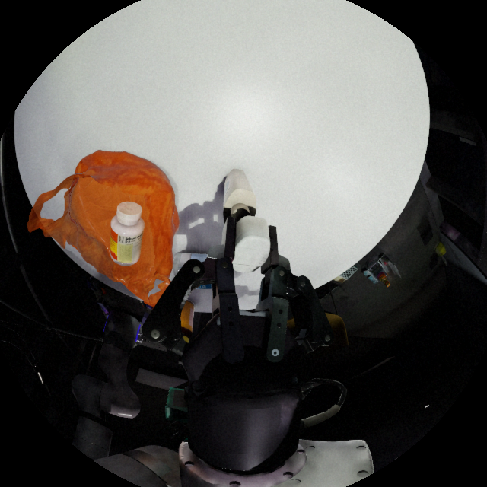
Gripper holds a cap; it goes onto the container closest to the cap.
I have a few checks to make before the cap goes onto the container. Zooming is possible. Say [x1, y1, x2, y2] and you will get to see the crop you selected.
[200, 180, 300, 280]
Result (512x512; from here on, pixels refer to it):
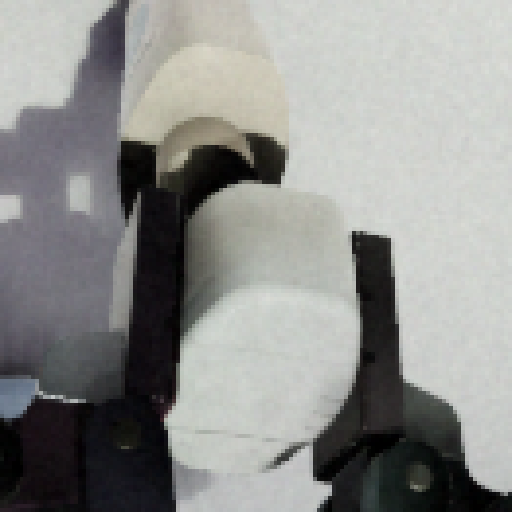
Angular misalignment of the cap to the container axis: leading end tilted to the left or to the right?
Right
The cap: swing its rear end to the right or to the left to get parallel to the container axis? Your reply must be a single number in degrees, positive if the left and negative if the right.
-5
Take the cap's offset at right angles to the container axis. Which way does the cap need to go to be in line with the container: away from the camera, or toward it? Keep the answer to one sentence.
It needs to go toward the camera.
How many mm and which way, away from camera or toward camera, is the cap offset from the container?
10.3 mm away from the camera.
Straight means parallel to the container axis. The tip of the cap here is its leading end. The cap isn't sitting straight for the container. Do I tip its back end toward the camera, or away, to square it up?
Toward
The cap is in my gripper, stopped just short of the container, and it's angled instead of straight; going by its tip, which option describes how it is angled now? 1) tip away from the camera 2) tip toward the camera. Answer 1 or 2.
2
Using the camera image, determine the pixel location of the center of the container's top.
(208, 190)
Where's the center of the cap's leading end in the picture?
(248, 288)
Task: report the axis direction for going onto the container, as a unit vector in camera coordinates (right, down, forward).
[-0.09, -0.58, 0.81]
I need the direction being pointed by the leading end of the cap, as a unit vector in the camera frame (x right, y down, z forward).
[-0.02, -0.75, 0.66]
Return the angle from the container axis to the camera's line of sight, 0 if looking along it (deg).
27
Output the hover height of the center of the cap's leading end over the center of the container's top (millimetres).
17.7
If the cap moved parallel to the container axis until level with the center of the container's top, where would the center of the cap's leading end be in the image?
(238, 235)
